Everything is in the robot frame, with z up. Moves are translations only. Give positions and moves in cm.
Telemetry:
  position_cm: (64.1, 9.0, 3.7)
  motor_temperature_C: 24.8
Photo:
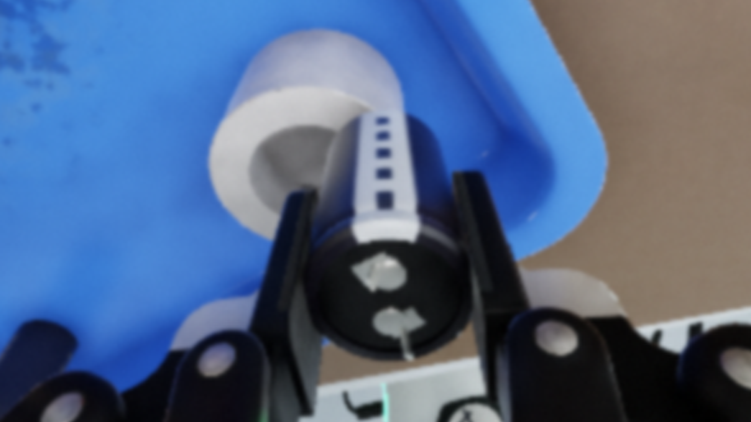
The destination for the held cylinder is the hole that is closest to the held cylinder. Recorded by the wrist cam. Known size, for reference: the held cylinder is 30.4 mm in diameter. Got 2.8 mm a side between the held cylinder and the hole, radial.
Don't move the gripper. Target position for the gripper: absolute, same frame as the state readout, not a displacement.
(64.1, 9.0, 3.7)
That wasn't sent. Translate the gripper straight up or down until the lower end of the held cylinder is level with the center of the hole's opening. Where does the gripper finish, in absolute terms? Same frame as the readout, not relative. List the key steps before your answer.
Now at (64.1, 9.0, 3.7)
Move by (0.0, 0.0, -0.8)
x: 64.1 + 0.0 = 64.1
y: 9.0 + 0.0 = 9.0
z: 3.7 - 0.8 = 2.9
=> (64.1, 9.0, 2.9)
